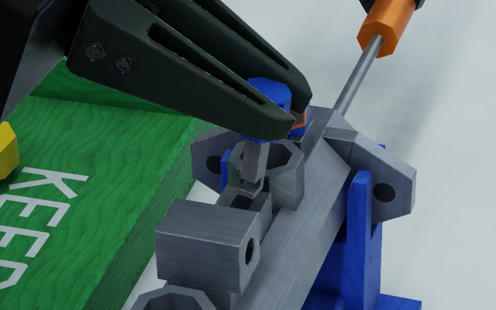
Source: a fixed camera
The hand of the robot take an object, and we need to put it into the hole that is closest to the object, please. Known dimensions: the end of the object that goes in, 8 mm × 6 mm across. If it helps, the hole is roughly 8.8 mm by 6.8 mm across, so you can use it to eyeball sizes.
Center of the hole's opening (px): (242, 202)
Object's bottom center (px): (250, 191)
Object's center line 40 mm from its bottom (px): (265, 95)
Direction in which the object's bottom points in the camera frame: [-0.13, 0.80, 0.59]
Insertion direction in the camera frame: [0.02, 0.84, 0.54]
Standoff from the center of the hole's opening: 5.8 mm
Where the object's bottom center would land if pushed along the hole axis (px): (250, 204)
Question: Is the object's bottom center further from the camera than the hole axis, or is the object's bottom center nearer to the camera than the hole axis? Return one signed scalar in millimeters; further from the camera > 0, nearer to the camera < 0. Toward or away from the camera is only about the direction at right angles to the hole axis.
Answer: -1.5
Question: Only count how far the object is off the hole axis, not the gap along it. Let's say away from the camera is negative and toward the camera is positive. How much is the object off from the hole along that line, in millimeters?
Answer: +1.5 mm
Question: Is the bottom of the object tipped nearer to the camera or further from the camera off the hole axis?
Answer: Further
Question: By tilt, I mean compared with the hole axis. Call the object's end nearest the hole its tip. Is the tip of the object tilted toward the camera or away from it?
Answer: away
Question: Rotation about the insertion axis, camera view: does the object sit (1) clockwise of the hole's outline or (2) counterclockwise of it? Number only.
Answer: 1
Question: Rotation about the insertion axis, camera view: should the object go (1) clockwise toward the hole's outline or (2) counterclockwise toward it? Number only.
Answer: 2
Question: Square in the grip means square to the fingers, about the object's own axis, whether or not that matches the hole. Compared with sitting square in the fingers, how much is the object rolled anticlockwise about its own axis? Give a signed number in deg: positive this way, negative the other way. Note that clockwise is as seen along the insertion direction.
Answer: -5
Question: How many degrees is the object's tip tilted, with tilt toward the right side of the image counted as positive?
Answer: -8°
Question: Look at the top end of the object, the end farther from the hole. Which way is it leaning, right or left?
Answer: Right
